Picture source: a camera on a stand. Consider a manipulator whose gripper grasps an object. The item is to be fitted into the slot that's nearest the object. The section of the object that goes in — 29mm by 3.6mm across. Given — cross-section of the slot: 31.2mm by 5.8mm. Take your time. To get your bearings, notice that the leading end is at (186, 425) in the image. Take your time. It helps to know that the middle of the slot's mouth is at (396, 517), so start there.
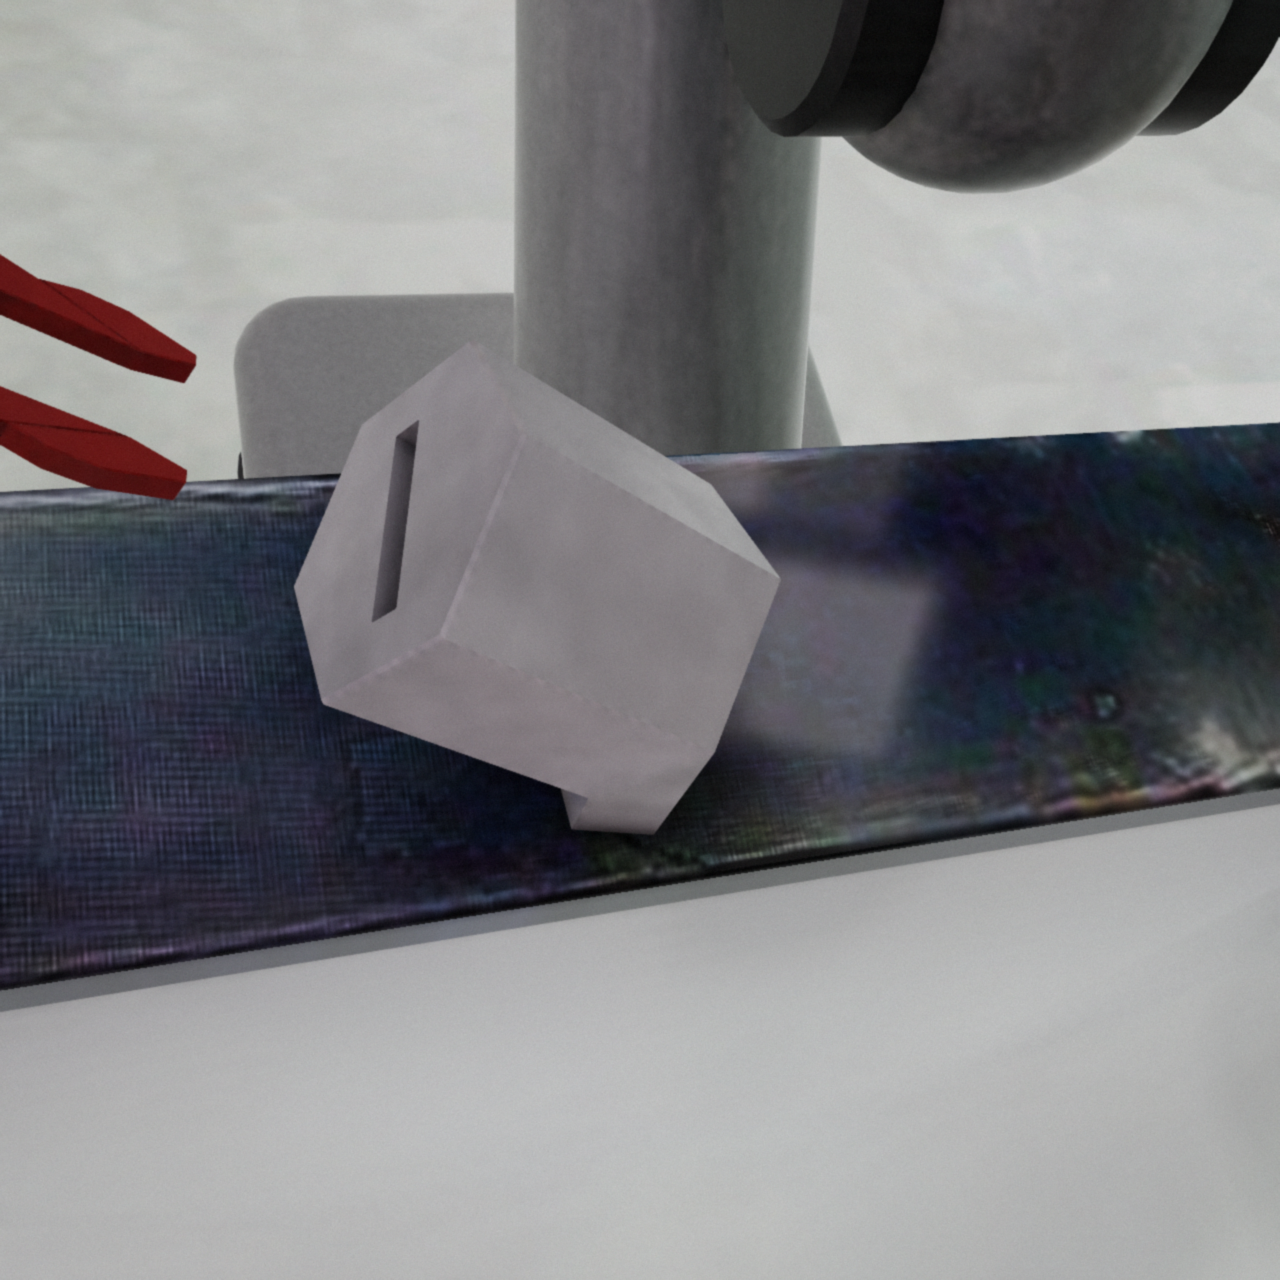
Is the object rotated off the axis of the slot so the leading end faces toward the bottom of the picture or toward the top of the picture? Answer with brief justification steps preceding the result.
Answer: Leading end at (186, 425)
10 mm back along its center line: (104, 391)
If it were straight, that would be at (107, 387)
The difference has a component of 4.8 px toward the bottom of the picture
At about 8.4 px/mm, that's 4.8 / 8.4 = 0.6 mm
Its tail end leans asin(0.6 / 10) = 3° that way, so its leading end points toward the top of the picture
Final answer: Up

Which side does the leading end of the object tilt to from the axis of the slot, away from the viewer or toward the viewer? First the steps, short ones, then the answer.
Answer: Leading end at (186, 425)
10 mm back along its center line: (104, 391)
If it were straight, that would be at (107, 387)
The difference has a component of 0.9 px away from the viewer
At about 2.04 px/mm, that's 0.9 / 2.04 = 0.4 mm
Its tail end leans asin(0.4 / 10) = 2° that way, so its leading end points toward the viewer
Final answer: Toward

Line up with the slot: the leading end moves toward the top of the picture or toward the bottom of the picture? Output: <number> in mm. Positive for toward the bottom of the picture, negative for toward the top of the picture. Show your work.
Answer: Leading end at (186, 425), slot at (396, 517)
Gap along the axis ≈ 31.0 mm
Pushed straight in, it lands at (394, 523)
Its miss has a component of 6.1 px toward the bottom of the picture
Scale that way ≈ 7.2 px/mm
Offset = 6.1 / 7.2 = 0.8 mm
Final answer: -0.8

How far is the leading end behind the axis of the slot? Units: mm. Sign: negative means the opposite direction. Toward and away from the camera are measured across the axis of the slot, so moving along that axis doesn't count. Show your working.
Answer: Leading end at (186, 425), slot at (396, 517)
Gap along the axis ≈ 31.0 mm
Pushed straight in, it lands at (394, 523)
Its miss has a component of 1.2 px toward the viewer
Scale that way ≈ 3.18 px/mm
Offset = 1.2 / 3.18 = 0.4 mm
Final answer: -0.4

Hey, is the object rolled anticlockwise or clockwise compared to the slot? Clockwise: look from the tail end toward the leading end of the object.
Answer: Anticlockwise

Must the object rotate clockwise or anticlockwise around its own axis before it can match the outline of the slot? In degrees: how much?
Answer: Clockwise, 15°

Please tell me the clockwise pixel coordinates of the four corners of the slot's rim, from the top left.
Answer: (396, 436), (419, 419), (396, 608), (371, 623)

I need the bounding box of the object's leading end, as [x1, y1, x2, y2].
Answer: [173, 352, 197, 504]

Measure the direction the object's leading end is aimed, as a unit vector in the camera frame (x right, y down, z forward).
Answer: [0.76, 0.30, 0.58]

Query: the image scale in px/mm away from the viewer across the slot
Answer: 3.2
